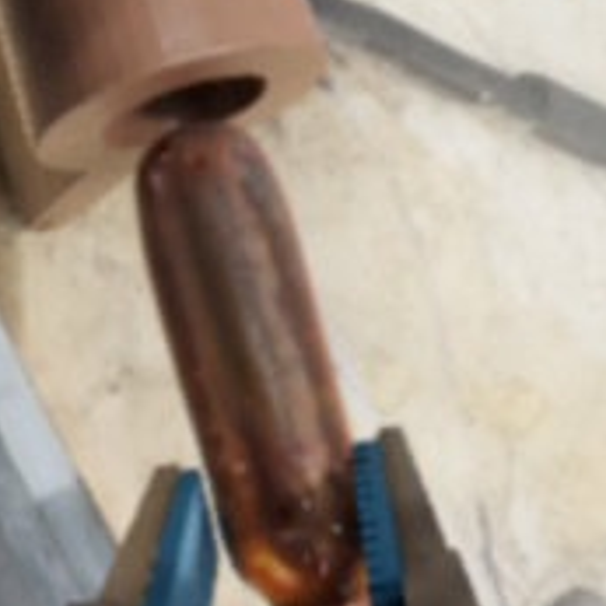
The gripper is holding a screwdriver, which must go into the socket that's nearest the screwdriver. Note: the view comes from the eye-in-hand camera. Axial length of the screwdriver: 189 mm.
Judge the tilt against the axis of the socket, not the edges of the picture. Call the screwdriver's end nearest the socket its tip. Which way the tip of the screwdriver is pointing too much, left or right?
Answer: It points too much to the right.

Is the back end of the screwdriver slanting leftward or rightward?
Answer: It slants leftward.

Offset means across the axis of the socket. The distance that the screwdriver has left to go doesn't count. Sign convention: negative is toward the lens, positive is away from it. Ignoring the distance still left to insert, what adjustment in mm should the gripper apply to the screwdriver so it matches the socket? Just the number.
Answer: -5.2

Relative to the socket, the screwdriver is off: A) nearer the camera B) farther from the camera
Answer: B

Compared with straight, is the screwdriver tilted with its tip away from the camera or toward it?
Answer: It's tilted with its tip away from the camera.

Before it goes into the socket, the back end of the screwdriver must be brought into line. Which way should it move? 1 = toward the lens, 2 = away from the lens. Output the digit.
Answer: 2
